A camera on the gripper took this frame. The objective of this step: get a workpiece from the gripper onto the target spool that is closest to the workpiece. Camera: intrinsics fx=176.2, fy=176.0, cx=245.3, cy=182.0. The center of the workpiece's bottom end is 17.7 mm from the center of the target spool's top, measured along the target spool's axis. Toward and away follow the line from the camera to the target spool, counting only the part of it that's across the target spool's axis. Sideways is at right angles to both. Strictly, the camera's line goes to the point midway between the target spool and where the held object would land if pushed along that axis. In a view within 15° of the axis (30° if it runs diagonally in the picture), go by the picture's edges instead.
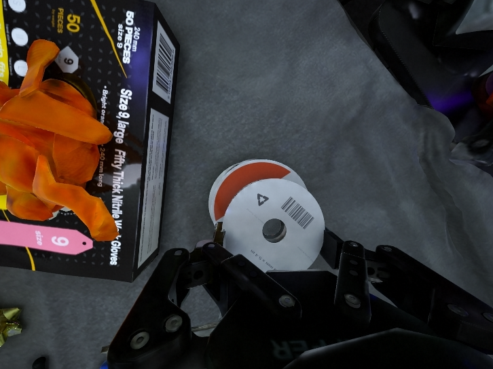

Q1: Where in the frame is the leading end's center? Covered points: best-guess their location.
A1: [270, 224]
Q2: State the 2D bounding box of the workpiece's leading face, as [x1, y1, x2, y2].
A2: [224, 179, 314, 269]
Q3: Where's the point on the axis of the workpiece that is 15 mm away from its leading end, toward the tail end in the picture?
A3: [273, 229]
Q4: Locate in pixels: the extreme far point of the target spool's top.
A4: [279, 251]
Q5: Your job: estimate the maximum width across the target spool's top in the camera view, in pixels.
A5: 100 px
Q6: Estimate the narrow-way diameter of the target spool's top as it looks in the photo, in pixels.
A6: 95 px
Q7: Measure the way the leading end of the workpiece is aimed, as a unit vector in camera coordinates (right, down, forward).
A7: [-0.07, -0.01, 1.00]
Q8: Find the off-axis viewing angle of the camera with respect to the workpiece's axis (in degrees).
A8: 18 degrees
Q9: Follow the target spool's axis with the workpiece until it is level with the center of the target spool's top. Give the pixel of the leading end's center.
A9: [267, 217]
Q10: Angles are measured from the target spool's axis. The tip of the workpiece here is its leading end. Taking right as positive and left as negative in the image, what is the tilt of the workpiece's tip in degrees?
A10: -5°
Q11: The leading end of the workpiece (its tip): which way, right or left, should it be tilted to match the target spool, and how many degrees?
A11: Right, 5°
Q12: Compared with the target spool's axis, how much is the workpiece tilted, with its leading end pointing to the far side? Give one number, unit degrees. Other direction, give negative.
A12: 7
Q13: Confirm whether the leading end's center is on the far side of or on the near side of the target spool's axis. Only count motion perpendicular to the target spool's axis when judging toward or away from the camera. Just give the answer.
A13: Far side
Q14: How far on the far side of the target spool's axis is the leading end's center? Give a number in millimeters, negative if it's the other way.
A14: 10.1
